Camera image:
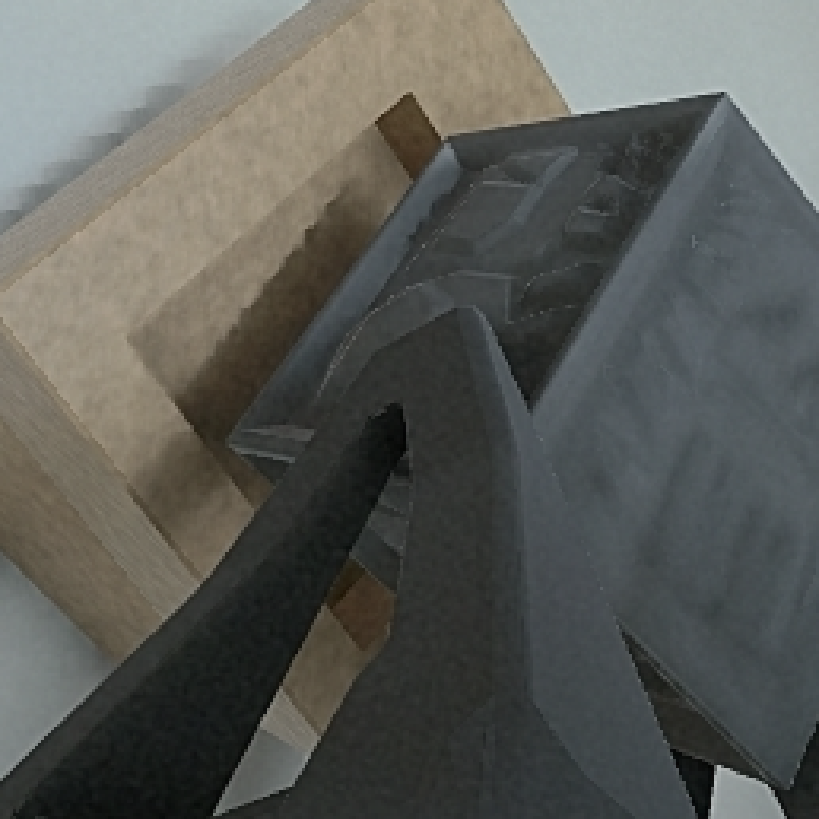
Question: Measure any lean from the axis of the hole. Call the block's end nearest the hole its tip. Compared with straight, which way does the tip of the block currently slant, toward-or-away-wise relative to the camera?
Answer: Toward the camera

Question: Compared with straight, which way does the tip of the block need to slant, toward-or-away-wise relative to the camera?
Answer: Away from the camera

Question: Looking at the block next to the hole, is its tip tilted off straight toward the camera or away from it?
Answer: Its tip is tilted off toward the camera.

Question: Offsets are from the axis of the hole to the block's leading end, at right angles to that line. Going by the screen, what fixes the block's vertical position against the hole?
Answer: Bring it higher

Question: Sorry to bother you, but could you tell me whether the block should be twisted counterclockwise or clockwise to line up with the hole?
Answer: Clockwise

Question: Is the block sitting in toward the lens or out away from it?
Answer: out

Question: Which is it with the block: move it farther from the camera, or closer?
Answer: Move it closer to the camera, 5.7 mm.

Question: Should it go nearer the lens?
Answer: Yes
